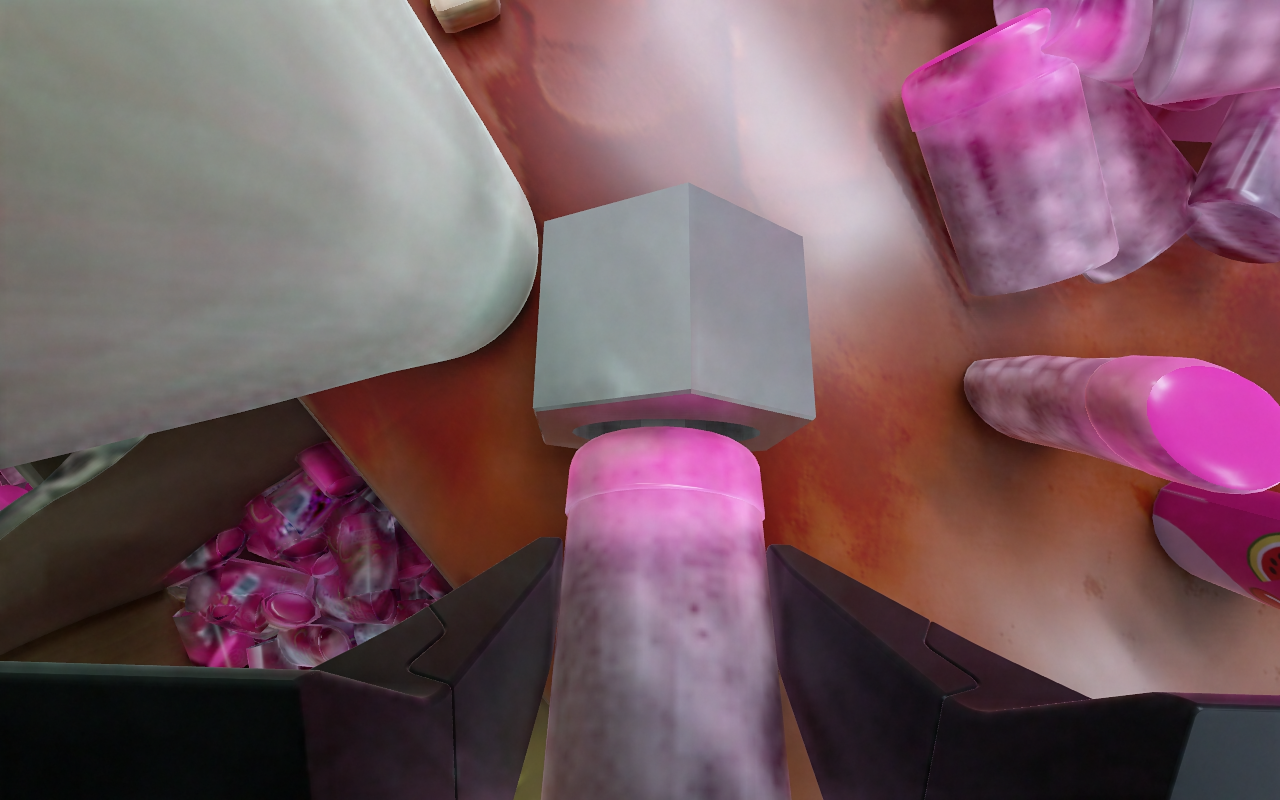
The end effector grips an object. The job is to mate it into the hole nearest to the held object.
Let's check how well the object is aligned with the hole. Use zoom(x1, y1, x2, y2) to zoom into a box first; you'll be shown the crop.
zoom(440, 190, 1050, 800)
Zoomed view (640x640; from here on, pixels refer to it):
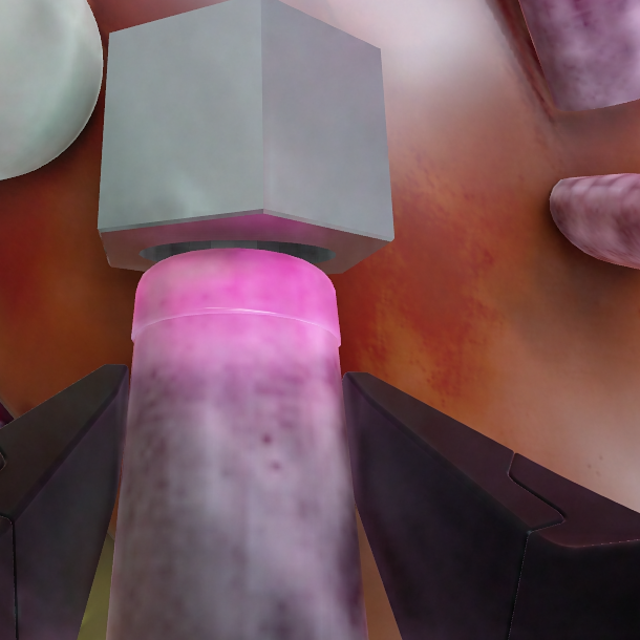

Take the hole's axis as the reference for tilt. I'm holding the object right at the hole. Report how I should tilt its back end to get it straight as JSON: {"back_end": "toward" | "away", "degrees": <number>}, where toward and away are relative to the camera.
{"back_end": "away", "degrees": 21}

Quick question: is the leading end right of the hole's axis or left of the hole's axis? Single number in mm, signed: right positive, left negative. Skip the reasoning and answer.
0

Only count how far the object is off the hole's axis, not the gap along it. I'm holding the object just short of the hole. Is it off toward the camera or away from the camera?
It's off toward the camera.
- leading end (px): (235, 272)
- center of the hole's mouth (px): (237, 255)
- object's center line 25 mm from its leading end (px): (236, 398)
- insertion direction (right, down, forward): [0.01, -0.96, 0.27]
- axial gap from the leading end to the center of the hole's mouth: 5 mm
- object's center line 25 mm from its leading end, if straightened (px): (235, 407)
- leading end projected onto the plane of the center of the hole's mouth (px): (235, 247)
